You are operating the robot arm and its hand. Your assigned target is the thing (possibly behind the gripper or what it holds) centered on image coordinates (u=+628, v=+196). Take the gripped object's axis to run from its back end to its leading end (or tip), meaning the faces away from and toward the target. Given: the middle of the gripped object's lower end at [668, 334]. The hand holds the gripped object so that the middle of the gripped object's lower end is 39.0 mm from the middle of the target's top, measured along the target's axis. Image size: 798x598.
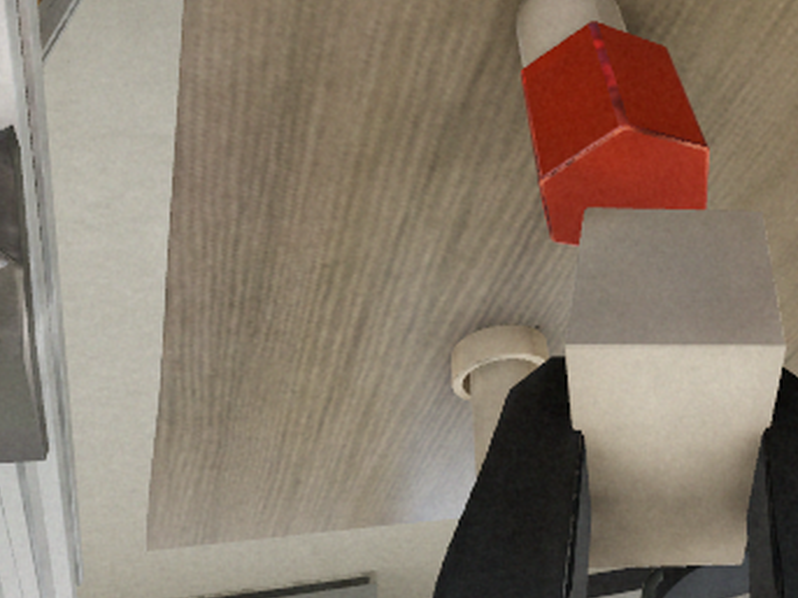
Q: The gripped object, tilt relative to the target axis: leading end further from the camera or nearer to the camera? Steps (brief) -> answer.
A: If it were straight, the gripped object would be seen about 61° from end-on
It's seen about 49° from end-on
Its back end leans 61 - 49 = 12° nearer to the camera, so its leading end points further from the camera
Final answer: Further

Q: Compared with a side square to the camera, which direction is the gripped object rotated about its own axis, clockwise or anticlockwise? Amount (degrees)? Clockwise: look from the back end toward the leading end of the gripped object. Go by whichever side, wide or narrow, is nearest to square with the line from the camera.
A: 2 degrees clockwise

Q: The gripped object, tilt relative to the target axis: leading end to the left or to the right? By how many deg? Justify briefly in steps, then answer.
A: Leading end at [668, 334]
20 mm back along its center line: [669, 426]
If it were straight, that would be at [696, 433]
The difference has a component of 24.2 px to the left
At about 5.88 px/mm, that's 24.2 / 5.88 = 4.1 mm
Its back end leans asin(4.1 / 20) = 12° that way, so its leading end points to the right
Final answer: 12 degrees right

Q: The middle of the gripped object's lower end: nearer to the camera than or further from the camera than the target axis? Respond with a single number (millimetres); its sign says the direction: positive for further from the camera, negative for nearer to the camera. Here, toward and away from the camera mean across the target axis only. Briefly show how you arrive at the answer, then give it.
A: Leading end at [668, 334], target at [628, 196]
Gap along the axis ≈ 39.0 mm
Pushed straight on, it lands at [627, 189]
Its miss has a component of 6.7 px nearer to the camera
Scale that way ≈ 2.86 px/mm
Offset = 6.7 / 2.86 = 2.3 mm
Final answer: -2.3

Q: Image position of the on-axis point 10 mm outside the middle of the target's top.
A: [638, 228]
